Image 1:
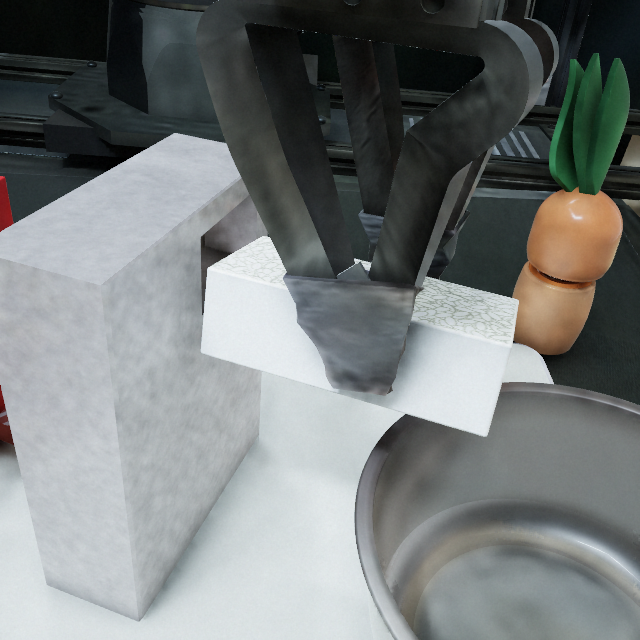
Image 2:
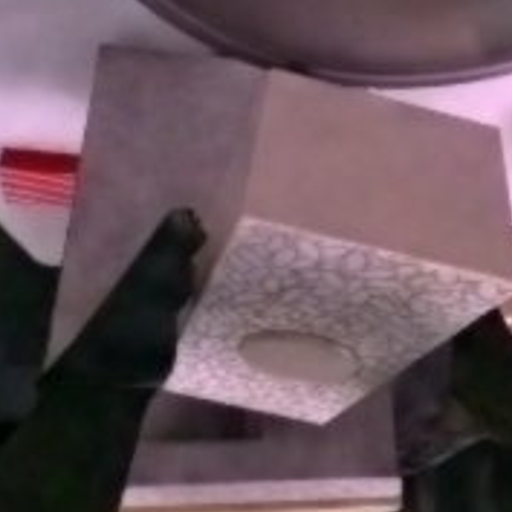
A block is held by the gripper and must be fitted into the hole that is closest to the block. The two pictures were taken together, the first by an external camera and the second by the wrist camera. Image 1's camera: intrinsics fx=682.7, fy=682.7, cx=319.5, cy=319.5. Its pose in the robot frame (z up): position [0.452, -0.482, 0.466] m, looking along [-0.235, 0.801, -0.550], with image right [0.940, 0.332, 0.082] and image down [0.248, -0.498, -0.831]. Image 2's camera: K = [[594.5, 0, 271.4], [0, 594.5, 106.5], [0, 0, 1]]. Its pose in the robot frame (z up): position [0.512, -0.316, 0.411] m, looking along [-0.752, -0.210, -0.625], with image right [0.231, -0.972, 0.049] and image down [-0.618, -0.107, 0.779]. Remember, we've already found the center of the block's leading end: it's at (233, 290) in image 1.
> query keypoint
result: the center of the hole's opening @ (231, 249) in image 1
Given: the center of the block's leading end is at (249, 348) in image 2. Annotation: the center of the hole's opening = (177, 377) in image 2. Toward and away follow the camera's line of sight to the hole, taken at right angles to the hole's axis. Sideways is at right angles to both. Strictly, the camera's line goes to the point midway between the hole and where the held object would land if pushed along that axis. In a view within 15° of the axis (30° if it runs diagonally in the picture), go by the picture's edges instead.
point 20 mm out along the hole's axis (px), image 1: (298, 266)
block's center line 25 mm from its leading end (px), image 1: (323, 314)
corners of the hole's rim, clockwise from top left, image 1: (200, 236), (257, 187), (255, 259), (202, 316)
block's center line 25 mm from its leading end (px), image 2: (278, 304)
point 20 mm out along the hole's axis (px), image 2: (190, 347)
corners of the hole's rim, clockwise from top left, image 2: (97, 318), (257, 322), (262, 440), (81, 443)
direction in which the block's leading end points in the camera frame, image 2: [-0.23, 0.61, 0.75]
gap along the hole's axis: 7.2 mm
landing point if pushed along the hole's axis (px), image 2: (242, 358)
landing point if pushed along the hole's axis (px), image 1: (208, 284)

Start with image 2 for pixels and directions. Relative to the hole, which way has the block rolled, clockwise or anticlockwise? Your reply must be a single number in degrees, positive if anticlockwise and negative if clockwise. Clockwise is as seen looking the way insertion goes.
-11

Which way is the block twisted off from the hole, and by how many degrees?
Clockwise, 11°

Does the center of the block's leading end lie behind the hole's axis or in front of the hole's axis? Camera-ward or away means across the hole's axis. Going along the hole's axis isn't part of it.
behind

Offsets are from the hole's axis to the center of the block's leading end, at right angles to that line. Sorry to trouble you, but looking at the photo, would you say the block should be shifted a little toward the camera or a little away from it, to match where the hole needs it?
toward

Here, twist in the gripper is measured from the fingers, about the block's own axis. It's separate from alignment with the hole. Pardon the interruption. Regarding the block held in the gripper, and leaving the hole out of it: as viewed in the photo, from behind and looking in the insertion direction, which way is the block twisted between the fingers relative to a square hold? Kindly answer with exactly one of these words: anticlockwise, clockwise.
clockwise

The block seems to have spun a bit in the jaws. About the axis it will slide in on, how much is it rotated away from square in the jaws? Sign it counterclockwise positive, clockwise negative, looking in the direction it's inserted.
-3°

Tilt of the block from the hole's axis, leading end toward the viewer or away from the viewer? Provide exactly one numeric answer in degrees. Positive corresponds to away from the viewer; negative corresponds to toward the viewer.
0

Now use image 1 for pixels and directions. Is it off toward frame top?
No

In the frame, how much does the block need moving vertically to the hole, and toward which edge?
10.6 mm, toward the top edge
